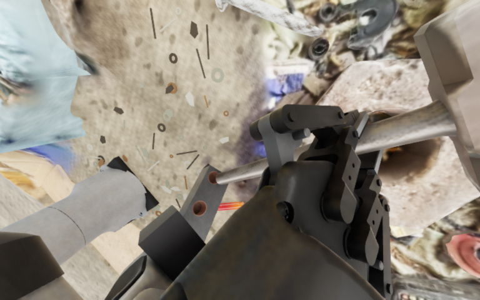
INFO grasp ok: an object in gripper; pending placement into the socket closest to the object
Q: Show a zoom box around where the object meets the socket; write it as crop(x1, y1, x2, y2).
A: crop(170, 120, 270, 220)
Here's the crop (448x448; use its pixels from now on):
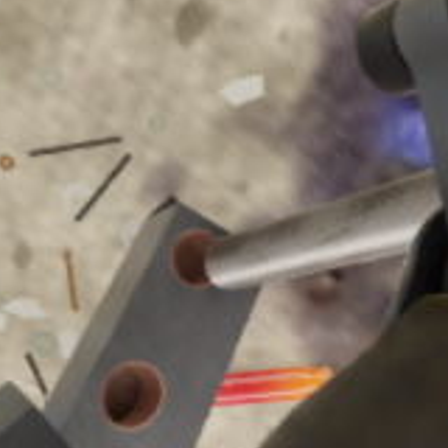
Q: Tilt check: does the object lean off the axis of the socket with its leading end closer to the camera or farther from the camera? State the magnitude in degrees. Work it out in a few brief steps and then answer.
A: If it were straight, the object would be seen about 27° from end-on
It's seen about 35° from end-on
Its tail end leans 35 - 27 = 8° farther from the camera, so its leading end points closer to the camera
=> closer, 8°
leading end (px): (225, 263)
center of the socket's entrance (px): (198, 258)
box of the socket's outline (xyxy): [172, 231, 222, 285]
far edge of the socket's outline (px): (221, 251)
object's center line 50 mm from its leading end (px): (303, 242)
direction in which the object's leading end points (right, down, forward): [-0.65, 0.29, 0.70]
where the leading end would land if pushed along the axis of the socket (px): (210, 267)
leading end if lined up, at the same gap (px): (213, 253)
